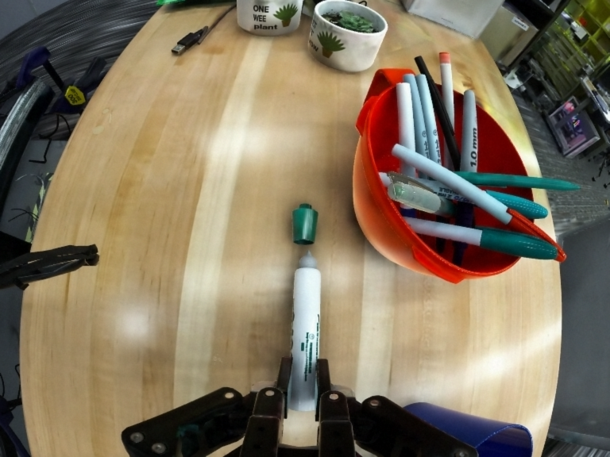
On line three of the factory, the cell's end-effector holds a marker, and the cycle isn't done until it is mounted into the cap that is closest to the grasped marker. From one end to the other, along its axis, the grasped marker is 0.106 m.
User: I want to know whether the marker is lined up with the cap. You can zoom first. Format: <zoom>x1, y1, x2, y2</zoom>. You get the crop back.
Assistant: <zoom>240, 220, 340, 320</zoom>
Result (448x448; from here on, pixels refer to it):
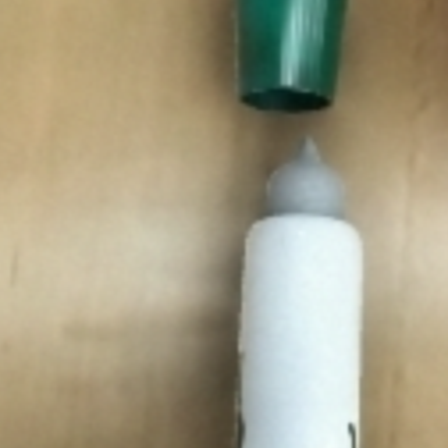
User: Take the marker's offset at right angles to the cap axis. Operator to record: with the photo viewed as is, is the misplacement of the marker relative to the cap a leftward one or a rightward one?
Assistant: Rightward
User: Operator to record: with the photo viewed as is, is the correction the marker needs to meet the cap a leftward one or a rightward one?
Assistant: Leftward
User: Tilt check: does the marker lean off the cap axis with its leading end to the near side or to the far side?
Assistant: Far side
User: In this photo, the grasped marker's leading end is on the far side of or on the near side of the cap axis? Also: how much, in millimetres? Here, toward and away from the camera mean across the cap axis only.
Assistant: Unclear from this view: probably between 8 mm to the near side and 2 mm to the far side. I'd look again from closer, or from another side.
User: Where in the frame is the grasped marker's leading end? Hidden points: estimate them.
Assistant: (307, 137)
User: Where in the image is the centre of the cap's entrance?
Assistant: (286, 101)
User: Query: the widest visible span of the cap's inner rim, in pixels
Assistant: 89
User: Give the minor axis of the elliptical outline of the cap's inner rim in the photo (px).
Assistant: 22
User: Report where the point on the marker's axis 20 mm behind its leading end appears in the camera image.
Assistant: (303, 262)
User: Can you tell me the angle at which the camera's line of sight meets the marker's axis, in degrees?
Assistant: 68
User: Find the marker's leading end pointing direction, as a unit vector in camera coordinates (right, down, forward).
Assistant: [0.04, -0.90, 0.44]
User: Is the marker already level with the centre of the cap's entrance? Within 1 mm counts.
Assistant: No
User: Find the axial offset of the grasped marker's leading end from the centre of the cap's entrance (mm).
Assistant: 6
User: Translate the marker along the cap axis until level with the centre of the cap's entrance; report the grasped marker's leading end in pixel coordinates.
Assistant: (309, 102)
